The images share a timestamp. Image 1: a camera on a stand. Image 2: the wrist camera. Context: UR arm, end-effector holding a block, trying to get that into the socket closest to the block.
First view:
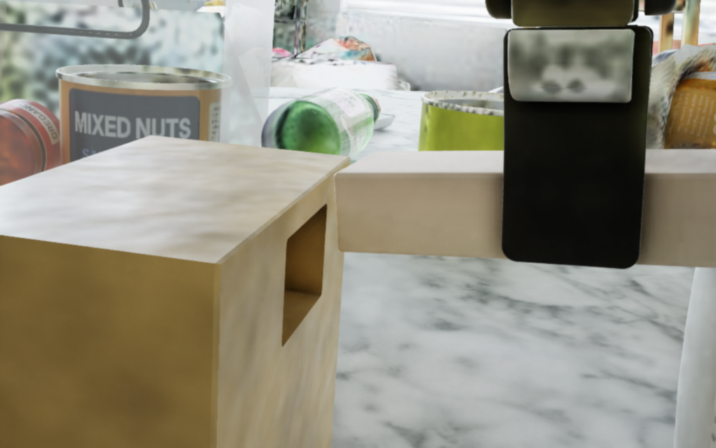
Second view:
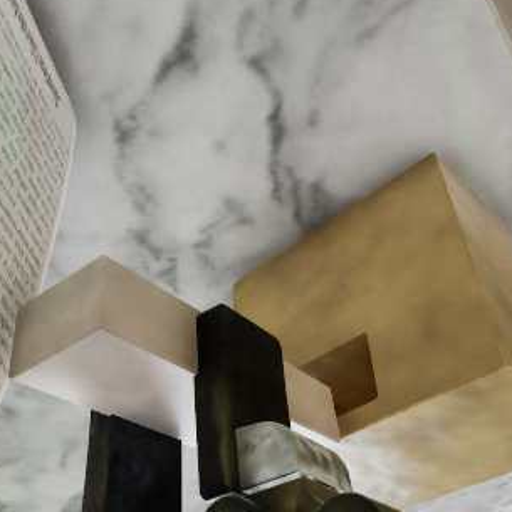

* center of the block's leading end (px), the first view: (355,198)
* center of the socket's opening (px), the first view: (306,270)
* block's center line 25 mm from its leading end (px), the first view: (484,200)
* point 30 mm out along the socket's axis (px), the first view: (462,290)
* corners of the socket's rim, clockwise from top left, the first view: (286,240), (327,202), (321,294), (281,348)
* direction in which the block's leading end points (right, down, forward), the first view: [-0.95, -0.03, 0.32]
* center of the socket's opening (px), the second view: (327,385)
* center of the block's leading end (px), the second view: (295,430)
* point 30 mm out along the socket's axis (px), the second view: (249,339)
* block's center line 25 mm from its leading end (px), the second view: (234,401)
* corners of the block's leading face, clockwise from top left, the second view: (254,418), (331,387), (342,443), (260,473)
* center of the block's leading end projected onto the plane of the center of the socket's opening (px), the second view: (315,440)
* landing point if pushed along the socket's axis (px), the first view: (317,194)

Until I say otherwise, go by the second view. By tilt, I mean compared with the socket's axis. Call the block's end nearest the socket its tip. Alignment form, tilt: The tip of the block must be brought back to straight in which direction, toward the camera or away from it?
The tip must be brought back 9.7° toward the camera.

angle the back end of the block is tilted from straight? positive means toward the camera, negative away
+9.7°

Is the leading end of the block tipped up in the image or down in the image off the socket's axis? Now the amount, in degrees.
up, 0.7°

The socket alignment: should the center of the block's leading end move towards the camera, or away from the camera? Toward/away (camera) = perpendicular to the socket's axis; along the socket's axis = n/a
away

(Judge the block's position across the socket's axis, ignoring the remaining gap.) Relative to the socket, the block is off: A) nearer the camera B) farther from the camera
A

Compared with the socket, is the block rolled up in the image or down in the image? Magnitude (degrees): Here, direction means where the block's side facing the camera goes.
up, 0.3°

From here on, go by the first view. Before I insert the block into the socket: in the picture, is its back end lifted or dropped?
Lifted
